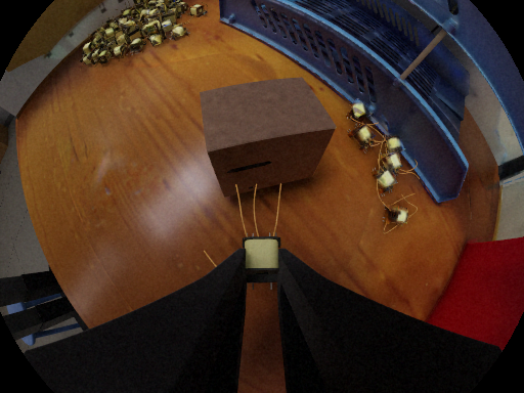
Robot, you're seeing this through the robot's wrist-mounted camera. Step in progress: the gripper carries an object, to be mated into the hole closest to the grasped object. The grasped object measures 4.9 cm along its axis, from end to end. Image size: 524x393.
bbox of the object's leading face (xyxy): [236, 183, 280, 185]
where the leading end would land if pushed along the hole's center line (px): [253, 166]
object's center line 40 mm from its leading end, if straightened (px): [282, 264]
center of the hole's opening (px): [249, 167]

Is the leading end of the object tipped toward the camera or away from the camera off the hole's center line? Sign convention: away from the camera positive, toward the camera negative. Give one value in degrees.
10

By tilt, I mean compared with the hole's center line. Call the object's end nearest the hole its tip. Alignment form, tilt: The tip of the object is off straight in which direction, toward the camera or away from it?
The tip is off straight by 10° away from the camera.

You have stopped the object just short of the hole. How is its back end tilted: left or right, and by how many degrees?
Left, 13°
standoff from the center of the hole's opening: 10.7 mm
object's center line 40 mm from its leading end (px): [259, 266]

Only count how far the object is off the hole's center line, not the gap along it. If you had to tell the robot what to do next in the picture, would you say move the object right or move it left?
I'd say move it left.

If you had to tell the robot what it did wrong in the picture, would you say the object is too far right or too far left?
I'd say it's too far right.
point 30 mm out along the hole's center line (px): [265, 222]
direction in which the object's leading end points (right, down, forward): [-0.01, -0.85, 0.52]
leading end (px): [258, 184]
